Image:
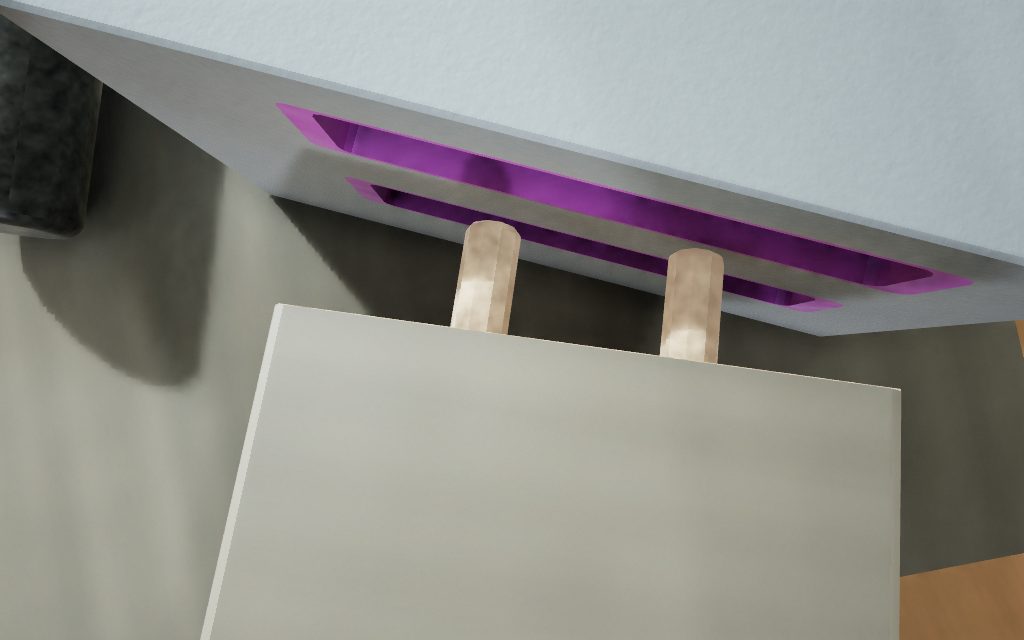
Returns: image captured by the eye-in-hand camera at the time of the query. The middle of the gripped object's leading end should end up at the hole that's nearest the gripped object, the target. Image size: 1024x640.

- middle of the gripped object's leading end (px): (595, 241)
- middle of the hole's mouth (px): (614, 206)
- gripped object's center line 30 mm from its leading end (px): (562, 527)
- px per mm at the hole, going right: 9.3
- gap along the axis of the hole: 0.0042 m
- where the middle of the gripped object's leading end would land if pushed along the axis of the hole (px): (605, 204)
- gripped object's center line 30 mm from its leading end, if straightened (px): (525, 514)

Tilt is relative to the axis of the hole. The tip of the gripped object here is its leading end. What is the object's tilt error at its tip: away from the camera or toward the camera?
The tip is off by 11° away from the camera.

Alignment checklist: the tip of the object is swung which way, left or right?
left

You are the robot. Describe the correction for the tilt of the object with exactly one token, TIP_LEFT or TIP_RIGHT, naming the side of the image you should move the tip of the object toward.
TIP_RIGHT

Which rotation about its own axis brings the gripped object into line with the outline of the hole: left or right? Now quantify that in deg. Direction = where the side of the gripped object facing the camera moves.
right, 1°

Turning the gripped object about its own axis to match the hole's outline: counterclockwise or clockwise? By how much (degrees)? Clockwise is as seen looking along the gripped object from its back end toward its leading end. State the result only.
clockwise, 1°
